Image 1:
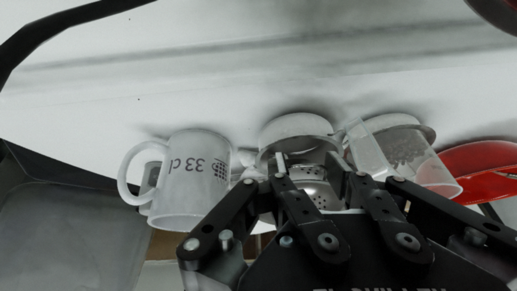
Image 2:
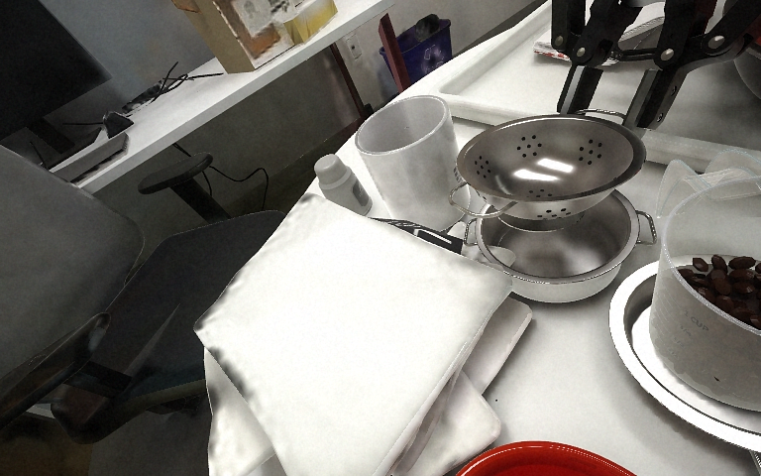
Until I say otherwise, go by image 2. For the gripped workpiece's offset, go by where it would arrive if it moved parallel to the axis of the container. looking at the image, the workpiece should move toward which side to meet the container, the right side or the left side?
the right side
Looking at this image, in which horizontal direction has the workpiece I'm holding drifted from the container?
To the left.
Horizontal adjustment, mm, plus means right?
6 mm
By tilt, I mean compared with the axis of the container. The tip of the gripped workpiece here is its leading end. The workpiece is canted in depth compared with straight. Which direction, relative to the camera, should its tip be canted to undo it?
Away from the camera
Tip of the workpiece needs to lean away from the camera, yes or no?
Yes
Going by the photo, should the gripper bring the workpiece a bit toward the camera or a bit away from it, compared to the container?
A bit toward the camera, 3 mm.
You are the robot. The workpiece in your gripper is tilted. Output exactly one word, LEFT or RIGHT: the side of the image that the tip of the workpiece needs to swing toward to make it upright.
RIGHT
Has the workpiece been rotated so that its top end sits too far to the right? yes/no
yes
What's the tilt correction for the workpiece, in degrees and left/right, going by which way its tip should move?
4° right
